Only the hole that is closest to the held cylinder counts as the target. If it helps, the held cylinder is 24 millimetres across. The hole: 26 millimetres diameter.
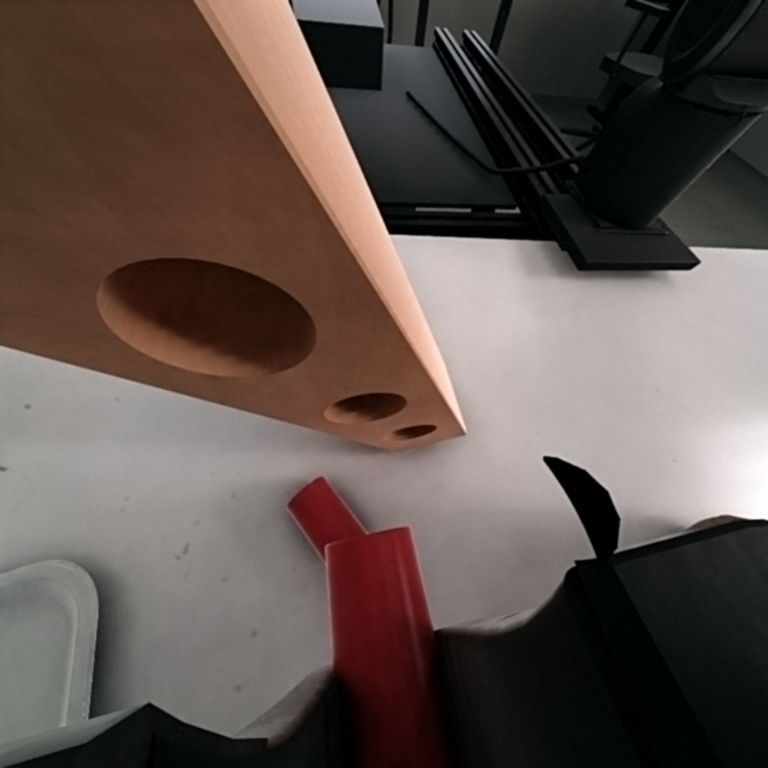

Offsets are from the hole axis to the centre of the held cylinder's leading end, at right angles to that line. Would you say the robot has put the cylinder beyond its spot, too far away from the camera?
Yes
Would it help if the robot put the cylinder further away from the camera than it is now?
No
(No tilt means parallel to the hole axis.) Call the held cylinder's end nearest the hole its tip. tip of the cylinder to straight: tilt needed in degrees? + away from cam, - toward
-6.6°
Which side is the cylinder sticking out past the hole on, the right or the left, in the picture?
left
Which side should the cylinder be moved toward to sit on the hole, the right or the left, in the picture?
right
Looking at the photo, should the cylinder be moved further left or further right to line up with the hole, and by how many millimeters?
Further right, 4.5 mm
